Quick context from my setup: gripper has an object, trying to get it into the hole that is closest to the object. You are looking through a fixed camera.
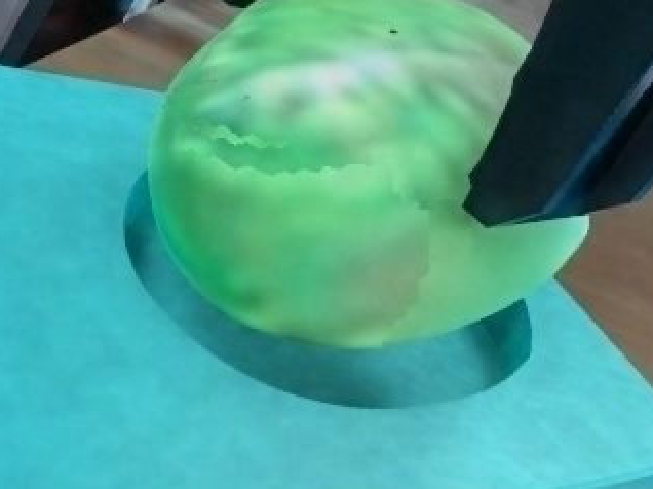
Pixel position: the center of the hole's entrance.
(342, 258)
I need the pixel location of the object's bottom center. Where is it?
(377, 186)
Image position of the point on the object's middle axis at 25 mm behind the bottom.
(390, 42)
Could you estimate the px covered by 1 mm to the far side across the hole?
3.2
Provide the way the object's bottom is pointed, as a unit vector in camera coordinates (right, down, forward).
[-0.17, 0.76, 0.62]
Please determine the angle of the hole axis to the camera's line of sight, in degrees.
60°
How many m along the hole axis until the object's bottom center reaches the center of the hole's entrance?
0.0143 m
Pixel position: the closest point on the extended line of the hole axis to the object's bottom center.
(377, 183)
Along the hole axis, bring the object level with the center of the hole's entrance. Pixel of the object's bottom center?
(341, 261)
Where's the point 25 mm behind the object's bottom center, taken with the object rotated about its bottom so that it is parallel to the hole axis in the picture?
(446, 39)
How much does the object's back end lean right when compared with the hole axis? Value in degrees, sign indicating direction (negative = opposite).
-15
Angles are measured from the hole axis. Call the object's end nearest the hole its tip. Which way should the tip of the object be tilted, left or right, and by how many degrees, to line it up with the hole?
Left, 15 degrees
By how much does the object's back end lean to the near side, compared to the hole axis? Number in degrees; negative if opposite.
17
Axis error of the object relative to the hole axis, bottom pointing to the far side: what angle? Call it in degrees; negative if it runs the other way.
17
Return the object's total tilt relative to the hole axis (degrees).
23°
